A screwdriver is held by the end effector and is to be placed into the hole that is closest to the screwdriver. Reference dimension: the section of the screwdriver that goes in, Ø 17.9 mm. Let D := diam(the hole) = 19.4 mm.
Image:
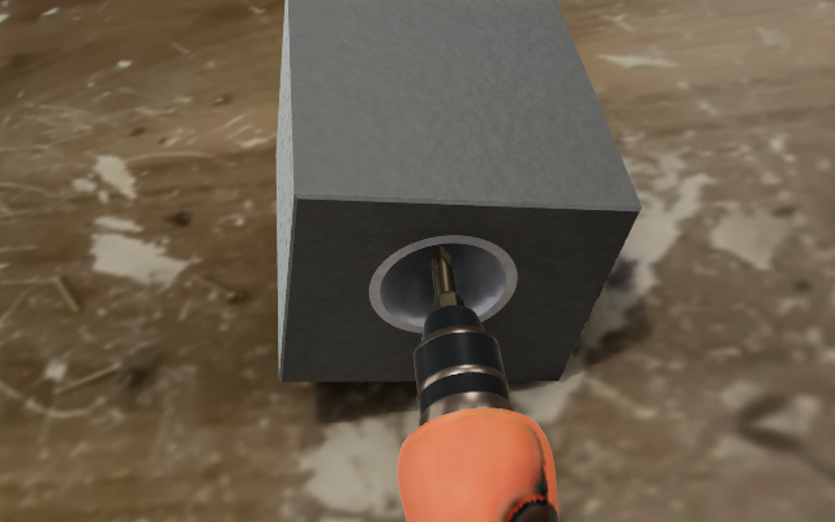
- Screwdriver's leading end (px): (438, 246)
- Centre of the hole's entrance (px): (443, 287)
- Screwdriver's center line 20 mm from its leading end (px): (458, 364)
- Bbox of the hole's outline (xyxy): [380, 243, 506, 327]
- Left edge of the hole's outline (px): (380, 298)
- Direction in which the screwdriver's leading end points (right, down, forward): [-0.11, -0.75, 0.65]
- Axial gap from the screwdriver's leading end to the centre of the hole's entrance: 2 mm
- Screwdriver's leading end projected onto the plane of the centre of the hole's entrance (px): (436, 235)
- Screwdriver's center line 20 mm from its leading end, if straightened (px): (459, 362)
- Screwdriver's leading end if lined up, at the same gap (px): (445, 297)

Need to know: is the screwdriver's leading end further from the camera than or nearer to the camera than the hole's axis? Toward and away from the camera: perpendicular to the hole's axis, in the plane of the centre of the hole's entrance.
Nearer

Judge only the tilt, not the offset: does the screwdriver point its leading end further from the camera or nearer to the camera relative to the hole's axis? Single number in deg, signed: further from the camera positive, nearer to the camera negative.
-1.4

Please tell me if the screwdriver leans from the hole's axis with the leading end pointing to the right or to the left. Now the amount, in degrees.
0.7° right
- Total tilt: 1.5°
